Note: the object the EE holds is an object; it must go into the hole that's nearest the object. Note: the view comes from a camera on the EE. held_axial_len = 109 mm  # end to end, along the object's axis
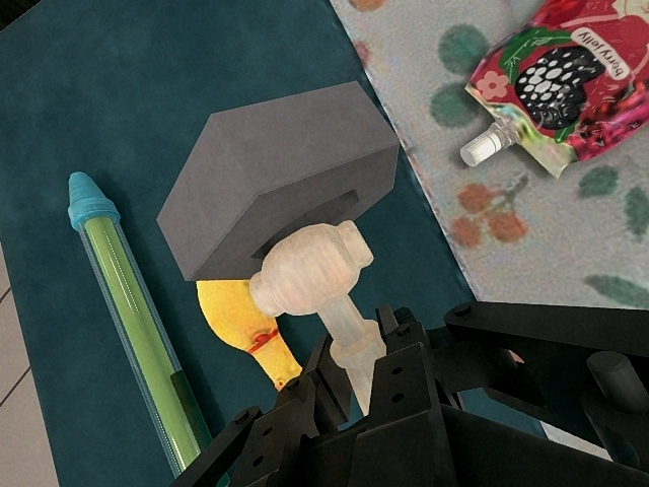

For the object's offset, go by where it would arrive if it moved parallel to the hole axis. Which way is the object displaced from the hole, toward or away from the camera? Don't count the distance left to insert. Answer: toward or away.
toward
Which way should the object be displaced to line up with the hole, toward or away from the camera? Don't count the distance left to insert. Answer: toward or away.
away
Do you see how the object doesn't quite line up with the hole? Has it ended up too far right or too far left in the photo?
It's ended up too far left.
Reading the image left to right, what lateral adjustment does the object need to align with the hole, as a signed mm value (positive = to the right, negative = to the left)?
+7.5 mm
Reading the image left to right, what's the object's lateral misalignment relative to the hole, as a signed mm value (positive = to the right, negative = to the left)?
-7.5 mm
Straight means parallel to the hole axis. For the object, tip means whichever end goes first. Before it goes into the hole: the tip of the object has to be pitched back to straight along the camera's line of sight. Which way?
Away from the lens
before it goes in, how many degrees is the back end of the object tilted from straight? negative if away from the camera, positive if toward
-21°
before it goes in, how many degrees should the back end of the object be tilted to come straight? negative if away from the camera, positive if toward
+21°
